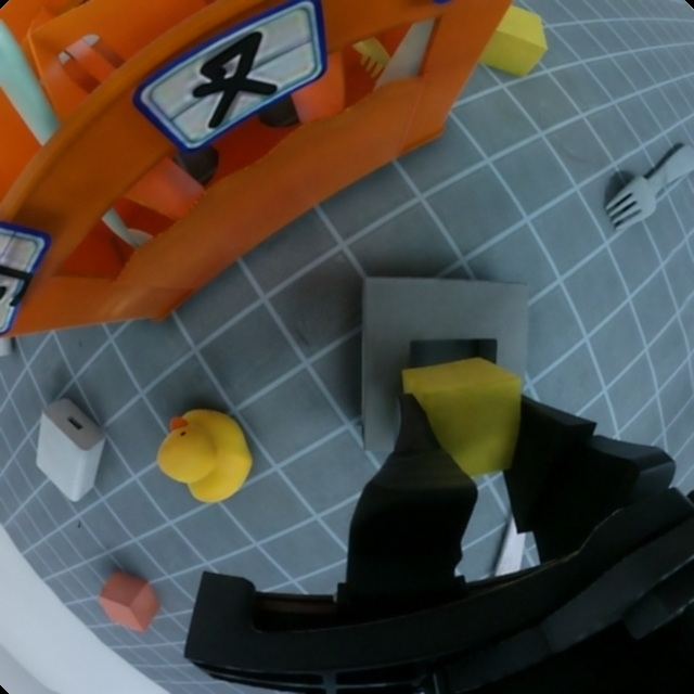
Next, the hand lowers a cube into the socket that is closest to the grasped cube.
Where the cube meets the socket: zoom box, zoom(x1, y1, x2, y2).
zoom(300, 280, 540, 520)
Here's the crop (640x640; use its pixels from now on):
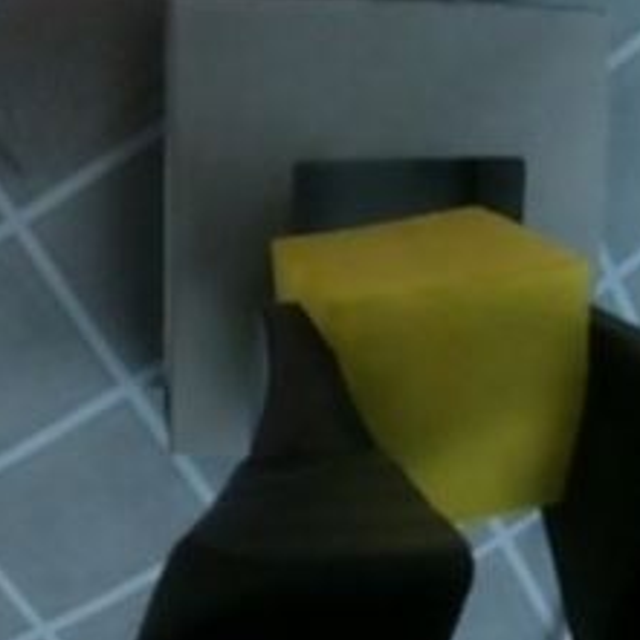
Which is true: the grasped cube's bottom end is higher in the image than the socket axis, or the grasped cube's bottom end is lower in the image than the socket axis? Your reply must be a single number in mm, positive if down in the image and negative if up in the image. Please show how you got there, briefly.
Leading end at [383, 328], socket at [408, 280]
Gap along the axis ≈ 2.5 mm
Pushed straight in, it lands at [379, 323]
Its miss has a component of 42.3 px down in the image
Scale that way ≈ 6.05 px/mm
Offset = 42.3 / 6.05 = 7.0 mm
So: 7.0
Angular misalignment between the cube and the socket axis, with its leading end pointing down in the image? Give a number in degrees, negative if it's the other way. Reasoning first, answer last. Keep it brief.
Leading end at [383, 328]
30 mm back along its center line: [450, 397]
If it were straight, that would be at [443, 392]
The difference has a component of 4.9 px down in the image
At about 7.41 px/mm, that's 4.9 / 7.41 = 0.7 mm
Its back end leans asin(0.7 / 30) = 1° that way, so its leading end points up in the image
So: -1
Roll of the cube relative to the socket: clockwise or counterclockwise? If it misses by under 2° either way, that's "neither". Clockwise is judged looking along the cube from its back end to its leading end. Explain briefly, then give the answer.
Across its leading end, its midline runs from [278, 343] to [481, 311]
Matched to the socket, that would run from [277, 331] to [481, 323]
So it's rolled about 7° counterclockwise
So: Counterclockwise
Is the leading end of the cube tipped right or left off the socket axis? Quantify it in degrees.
Left, 2°
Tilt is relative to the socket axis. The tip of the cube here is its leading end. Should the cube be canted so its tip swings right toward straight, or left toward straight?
Right
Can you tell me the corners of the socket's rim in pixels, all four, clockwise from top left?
[291, 155], [526, 156], [508, 392], [283, 403]
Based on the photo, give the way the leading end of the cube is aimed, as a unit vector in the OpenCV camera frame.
[-0.01, -0.14, 0.99]
